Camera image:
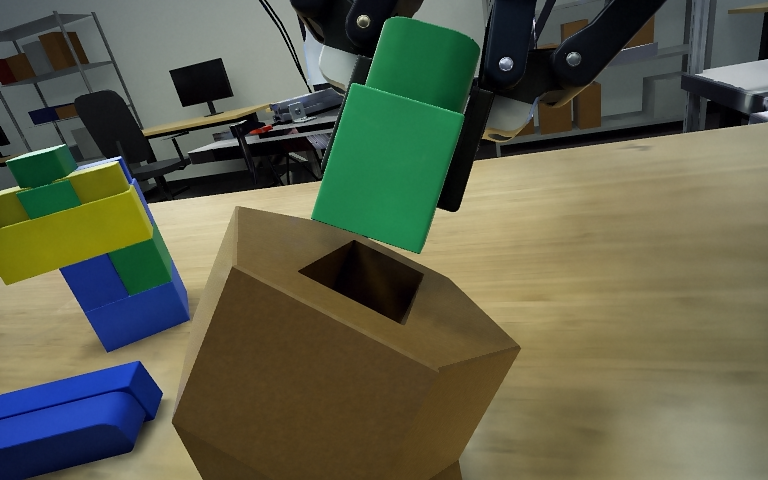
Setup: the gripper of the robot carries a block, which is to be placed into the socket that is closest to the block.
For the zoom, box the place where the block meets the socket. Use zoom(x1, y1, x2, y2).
zoom(130, 0, 590, 460)
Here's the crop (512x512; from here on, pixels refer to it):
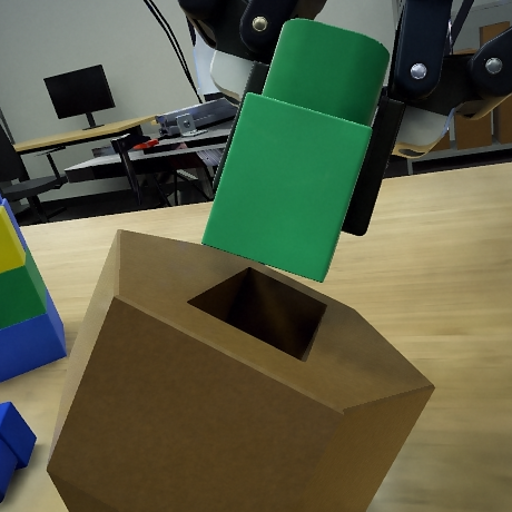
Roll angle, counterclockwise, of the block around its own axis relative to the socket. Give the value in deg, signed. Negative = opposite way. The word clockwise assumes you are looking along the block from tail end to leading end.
1
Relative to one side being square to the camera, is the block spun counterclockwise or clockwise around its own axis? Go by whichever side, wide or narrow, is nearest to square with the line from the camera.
clockwise
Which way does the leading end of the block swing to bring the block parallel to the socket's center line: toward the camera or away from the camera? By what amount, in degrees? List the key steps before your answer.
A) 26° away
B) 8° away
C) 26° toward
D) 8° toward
If it were straight, the block would be seen about 79° from end-on
It's seen about 87° from end-on
Its tail end leans 87 - 79 = 8° away from the camera, so its leading end points toward the camera
Answer: B
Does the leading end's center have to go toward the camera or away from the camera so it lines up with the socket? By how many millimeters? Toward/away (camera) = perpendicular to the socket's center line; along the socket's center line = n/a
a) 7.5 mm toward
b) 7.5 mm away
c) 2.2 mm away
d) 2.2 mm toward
d
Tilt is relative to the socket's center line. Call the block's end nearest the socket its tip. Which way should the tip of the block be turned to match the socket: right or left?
Left
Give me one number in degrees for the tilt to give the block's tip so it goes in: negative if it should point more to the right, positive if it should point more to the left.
+7°
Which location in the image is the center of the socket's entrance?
[271, 303]
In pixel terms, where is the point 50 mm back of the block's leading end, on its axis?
[328, 99]
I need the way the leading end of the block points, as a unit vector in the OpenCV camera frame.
[-0.30, 0.95, 0.07]
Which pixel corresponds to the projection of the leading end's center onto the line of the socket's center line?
[288, 266]
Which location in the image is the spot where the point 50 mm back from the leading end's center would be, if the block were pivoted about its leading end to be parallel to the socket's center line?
[349, 102]
